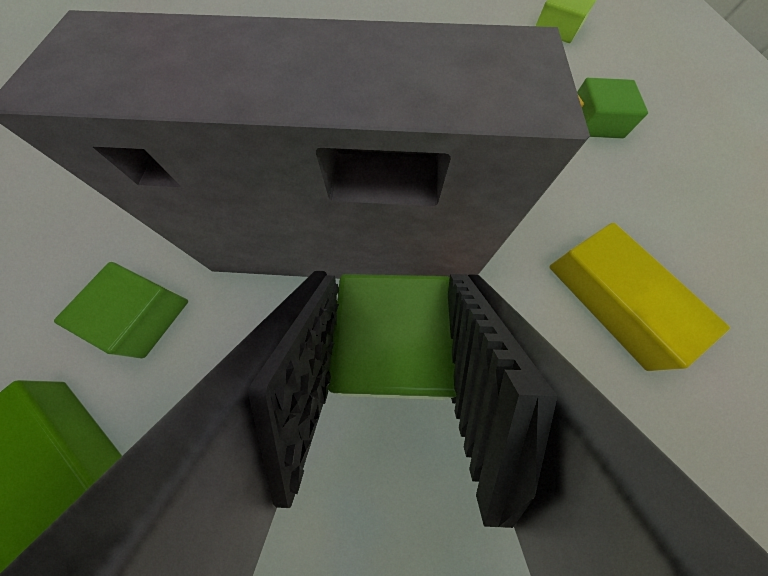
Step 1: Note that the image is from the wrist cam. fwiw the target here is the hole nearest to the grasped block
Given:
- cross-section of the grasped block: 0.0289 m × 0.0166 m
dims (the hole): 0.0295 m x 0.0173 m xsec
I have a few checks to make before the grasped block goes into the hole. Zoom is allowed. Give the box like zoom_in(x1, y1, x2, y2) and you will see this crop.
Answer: zoom_in(190, 30, 630, 470)
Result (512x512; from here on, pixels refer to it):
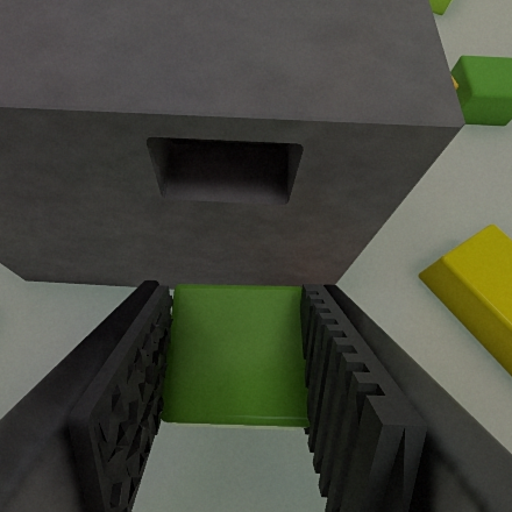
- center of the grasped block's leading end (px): (238, 298)
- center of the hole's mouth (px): (224, 174)
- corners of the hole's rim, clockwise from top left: (144, 136), (305, 143), (287, 205), (162, 198)
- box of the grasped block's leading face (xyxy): [173, 281, 305, 313]
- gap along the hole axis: 20 mm
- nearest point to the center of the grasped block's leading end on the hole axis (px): (217, 259)

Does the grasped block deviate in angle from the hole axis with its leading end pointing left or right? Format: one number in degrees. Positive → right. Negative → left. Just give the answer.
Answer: -1.6

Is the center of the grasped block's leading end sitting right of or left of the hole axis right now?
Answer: right

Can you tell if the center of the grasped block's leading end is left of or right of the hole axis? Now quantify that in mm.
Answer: 5 mm right

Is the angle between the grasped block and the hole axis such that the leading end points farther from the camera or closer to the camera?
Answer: farther

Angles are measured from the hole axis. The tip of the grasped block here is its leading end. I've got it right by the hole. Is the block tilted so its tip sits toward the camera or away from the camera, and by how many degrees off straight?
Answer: Tip away from the camera, 3.5°

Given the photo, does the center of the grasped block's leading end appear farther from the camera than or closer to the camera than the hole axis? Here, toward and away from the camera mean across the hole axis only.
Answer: farther

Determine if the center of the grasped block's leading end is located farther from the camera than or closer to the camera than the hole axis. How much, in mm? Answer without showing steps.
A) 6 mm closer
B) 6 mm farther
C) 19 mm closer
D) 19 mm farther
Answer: D

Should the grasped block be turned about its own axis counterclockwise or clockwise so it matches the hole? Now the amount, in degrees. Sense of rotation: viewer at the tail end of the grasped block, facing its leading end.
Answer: 1.4° clockwise

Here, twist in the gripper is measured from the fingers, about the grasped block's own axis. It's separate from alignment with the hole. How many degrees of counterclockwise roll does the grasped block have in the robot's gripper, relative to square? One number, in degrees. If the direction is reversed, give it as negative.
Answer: 0.3
